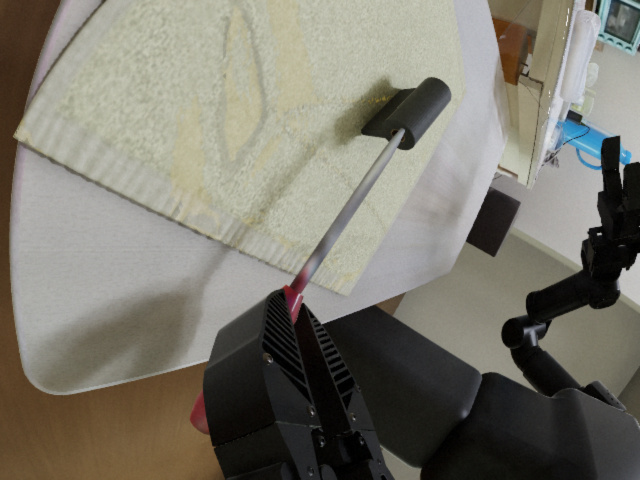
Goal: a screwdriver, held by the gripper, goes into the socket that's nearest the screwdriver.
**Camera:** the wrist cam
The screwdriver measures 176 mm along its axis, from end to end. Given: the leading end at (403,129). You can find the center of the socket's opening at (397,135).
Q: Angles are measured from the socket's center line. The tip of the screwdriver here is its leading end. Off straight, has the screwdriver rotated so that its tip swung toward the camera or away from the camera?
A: Toward the camera
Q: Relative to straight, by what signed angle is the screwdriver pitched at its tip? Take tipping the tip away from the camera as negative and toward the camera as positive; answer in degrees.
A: +5°
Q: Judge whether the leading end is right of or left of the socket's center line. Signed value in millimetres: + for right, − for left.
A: 0.1
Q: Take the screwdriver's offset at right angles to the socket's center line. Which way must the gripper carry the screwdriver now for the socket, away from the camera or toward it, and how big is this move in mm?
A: Away from the camera, 9.9 mm.
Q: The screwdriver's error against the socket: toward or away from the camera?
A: Toward
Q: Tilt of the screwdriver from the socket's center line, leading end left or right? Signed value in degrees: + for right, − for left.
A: -5
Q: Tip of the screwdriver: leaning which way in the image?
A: Left
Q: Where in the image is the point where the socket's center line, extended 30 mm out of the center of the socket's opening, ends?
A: (367,170)
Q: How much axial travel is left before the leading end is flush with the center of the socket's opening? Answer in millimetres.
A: 2.4 mm
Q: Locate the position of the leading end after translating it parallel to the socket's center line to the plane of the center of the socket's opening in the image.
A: (405,127)
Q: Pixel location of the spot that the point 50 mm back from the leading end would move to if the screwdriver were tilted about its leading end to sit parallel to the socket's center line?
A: (346,195)
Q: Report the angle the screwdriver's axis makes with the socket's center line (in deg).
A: 7 deg
